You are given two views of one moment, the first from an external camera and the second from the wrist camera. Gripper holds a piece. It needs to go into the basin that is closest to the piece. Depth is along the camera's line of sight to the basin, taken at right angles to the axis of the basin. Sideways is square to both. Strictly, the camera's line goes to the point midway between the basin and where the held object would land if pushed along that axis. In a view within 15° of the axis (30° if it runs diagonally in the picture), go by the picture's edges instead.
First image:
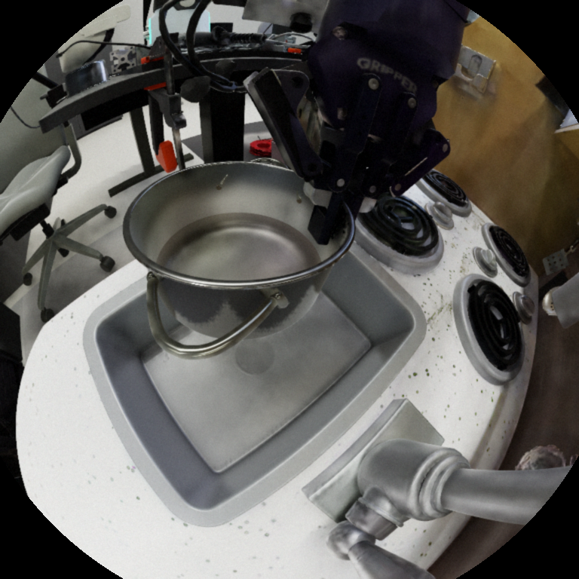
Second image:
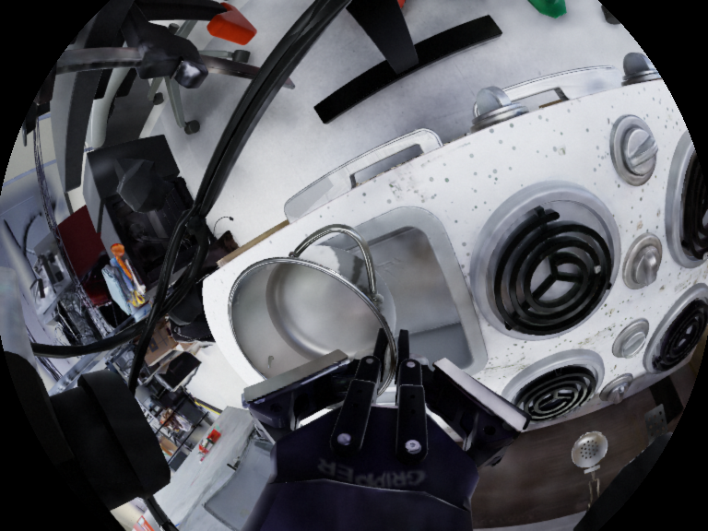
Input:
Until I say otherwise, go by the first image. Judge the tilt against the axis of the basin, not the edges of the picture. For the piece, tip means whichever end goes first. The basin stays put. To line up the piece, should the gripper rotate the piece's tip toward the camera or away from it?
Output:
Rotate the tip 9° away from the camera.

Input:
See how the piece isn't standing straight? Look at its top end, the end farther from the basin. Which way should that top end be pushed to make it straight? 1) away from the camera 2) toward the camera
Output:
2

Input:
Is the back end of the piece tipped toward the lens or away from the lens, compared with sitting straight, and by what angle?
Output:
Away from the lens, 9°

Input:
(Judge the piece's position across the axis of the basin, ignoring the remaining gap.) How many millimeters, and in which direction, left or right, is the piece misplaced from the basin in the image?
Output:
9.0 mm, left

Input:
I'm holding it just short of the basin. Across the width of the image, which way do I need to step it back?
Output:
To the right.

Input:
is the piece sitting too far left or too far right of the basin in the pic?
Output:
too far left

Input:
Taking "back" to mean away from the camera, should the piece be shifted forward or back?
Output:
forward

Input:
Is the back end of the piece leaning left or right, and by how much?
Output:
Right, 3°

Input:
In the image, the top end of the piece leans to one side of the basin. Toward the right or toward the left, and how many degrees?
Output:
Toward the right, 3°

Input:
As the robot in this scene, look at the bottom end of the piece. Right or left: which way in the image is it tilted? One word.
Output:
left
